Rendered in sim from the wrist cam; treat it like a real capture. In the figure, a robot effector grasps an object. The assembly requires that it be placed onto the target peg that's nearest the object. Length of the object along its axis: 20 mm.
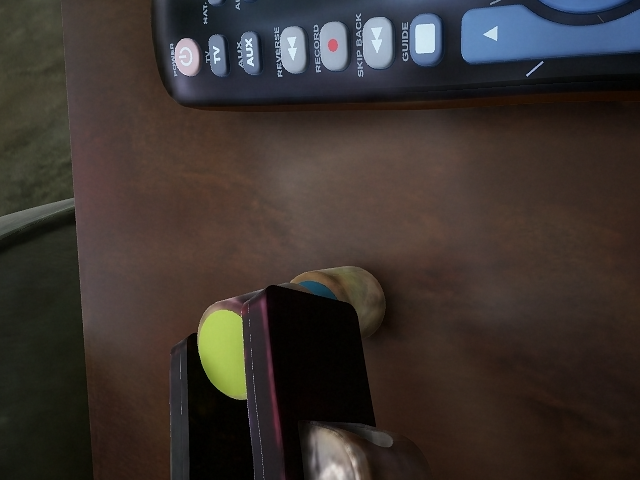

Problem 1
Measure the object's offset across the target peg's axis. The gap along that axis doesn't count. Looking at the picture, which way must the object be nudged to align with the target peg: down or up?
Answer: Up
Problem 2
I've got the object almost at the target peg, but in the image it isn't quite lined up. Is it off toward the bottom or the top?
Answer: bottom
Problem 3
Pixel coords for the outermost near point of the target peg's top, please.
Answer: (347, 303)
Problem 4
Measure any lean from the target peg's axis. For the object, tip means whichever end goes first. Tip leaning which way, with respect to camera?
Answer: Toward the camera.
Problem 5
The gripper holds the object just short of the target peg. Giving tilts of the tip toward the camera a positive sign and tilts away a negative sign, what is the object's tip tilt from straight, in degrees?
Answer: +9.1°
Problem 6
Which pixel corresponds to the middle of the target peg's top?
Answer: (312, 313)
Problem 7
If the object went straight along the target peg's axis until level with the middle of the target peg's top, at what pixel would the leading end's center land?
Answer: (313, 320)
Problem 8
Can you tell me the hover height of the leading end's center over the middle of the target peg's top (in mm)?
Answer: 7 mm
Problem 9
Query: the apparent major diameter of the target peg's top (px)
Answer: 84 px
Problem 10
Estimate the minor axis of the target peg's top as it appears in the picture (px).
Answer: 70 px
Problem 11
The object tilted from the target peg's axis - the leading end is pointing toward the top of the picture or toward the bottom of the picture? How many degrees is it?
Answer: Up, 3.4 degrees
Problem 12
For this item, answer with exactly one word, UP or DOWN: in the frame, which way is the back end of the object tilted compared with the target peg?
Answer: DOWN
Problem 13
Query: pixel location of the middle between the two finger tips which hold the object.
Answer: (259, 326)
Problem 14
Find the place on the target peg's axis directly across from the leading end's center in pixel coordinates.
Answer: (295, 317)
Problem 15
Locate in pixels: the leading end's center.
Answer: (297, 325)
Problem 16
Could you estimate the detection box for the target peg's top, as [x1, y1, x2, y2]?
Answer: [278, 271, 349, 355]
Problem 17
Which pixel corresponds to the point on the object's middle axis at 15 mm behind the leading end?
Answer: (245, 345)
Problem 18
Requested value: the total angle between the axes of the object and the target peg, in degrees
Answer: 9.7 degrees
